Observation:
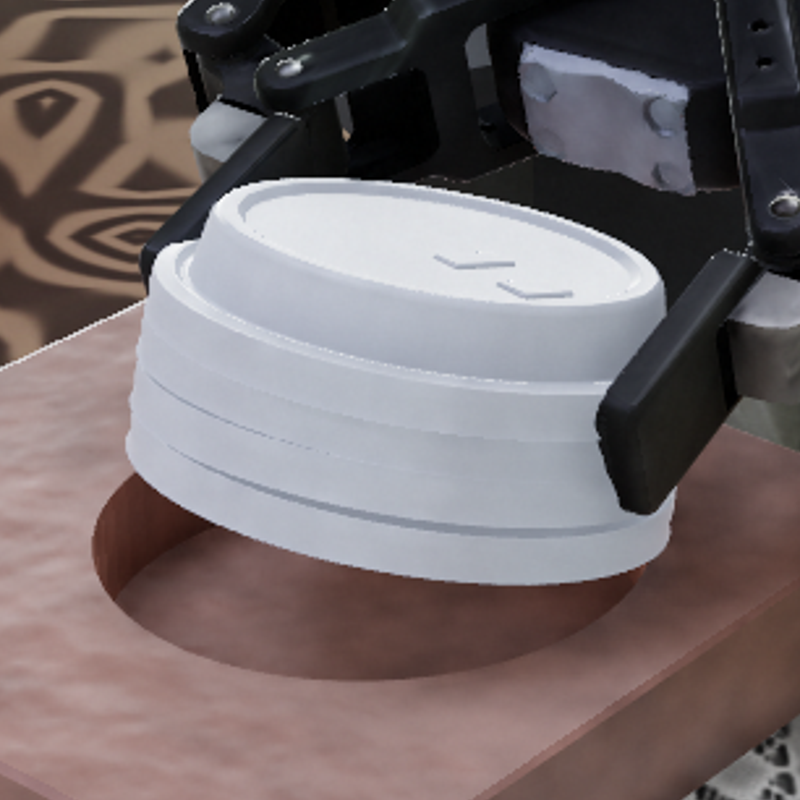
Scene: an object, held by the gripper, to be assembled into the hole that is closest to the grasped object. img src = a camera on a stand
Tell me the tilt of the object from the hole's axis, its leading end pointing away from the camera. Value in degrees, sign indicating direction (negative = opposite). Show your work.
If it were straight, the object would be seen about 61° from end-on
It's seen about 73° from end-on
Its tail end leans 73 - 61 = 12° further from the camera, so its leading end points nearer to the camera
Answer: -12
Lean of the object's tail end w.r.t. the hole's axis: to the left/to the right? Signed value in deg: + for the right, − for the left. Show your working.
Leading end at [399, 487]
30 mm back along its center line: [432, 296]
If it were straight, that would be at [394, 307]
The difference has a component of 38.9 px to the right
At about 6.81 px/mm, that's 38.9 / 6.81 = 5.7 mm
Its tail end leans asin(5.7 / 30) = 11° that way, so its leading end points to the left
Answer: +11
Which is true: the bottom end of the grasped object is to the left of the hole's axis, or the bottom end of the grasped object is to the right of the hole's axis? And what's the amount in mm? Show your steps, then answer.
Leading end at [399, 487], hole at [374, 530]
Gap along the axis ≈ 10.5 mm
Pushed straight in, it lands at [401, 547]
Its miss has a component of 26.7 px to the right
Scale that way ≈ 6.57 px/mm
Offset = 26.7 / 6.57 = 4.1 mm
Answer: 4.1 mm right
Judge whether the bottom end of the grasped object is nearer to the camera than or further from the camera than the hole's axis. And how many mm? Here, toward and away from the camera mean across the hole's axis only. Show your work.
Leading end at [399, 487], hole at [374, 530]
Gap along the axis ≈ 10.5 mm
Pushed straight in, it lands at [401, 547]
Its miss has a component of 17.6 px nearer to the camera
Scale that way ≈ 3.28 px/mm
Offset = 17.6 / 3.28 = 5.4 mm
Answer: 5.4 mm nearer
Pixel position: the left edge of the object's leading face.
[125, 444]
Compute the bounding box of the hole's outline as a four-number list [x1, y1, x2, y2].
[92, 401, 652, 680]
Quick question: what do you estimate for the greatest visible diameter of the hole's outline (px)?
560
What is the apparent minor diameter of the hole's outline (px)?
280
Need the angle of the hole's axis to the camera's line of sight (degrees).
60
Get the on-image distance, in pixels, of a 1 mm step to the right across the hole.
6.5
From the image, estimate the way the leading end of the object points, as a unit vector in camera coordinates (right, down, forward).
[-0.18, 0.95, 0.27]
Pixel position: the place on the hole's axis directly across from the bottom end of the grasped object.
[372, 470]
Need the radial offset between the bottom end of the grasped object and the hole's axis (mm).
6.7
